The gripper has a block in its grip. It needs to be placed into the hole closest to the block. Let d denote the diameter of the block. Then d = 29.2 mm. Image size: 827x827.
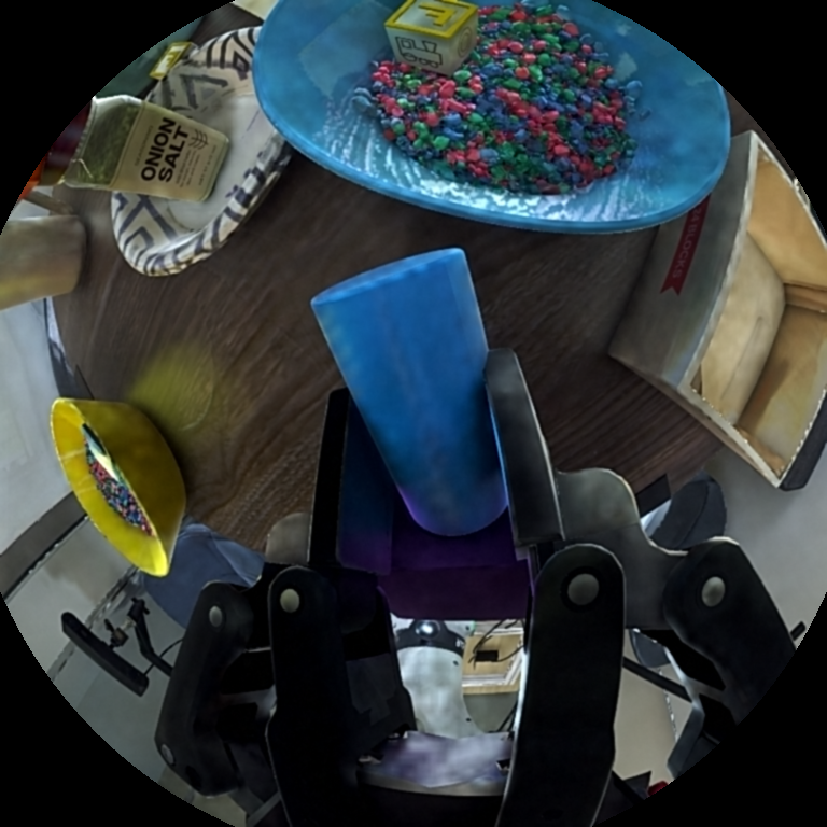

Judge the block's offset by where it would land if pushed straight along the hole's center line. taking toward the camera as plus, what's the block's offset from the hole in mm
+3 mm

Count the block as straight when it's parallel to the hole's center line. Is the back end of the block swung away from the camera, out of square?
Yes

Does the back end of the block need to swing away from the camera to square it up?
No

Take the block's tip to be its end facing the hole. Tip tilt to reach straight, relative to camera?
3° away from the camera.

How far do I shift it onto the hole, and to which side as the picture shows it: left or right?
1 mm to the left

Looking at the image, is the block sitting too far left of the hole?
No
